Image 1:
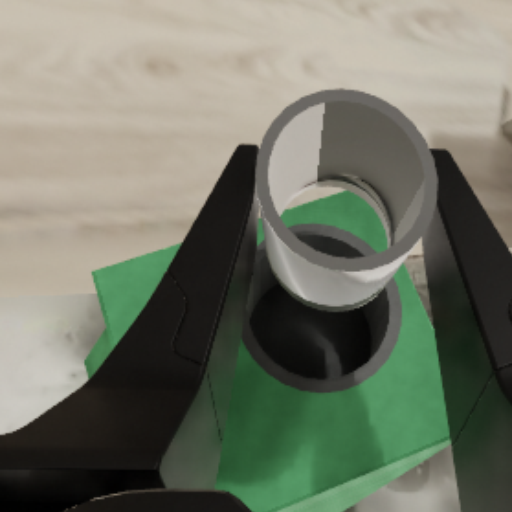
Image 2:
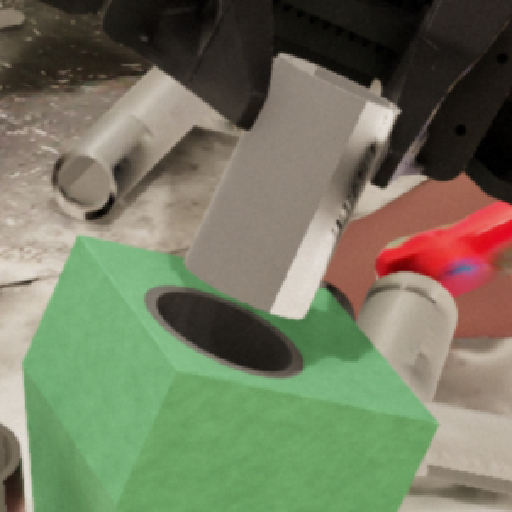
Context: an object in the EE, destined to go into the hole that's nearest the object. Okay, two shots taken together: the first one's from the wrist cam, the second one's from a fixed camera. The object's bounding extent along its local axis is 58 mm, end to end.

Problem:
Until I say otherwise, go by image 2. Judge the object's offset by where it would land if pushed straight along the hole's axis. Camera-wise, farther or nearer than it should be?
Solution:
Nearer
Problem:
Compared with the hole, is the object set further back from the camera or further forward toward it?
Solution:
Further forward
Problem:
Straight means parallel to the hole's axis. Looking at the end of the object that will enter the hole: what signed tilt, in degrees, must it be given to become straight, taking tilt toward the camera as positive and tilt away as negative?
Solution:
-9.8°
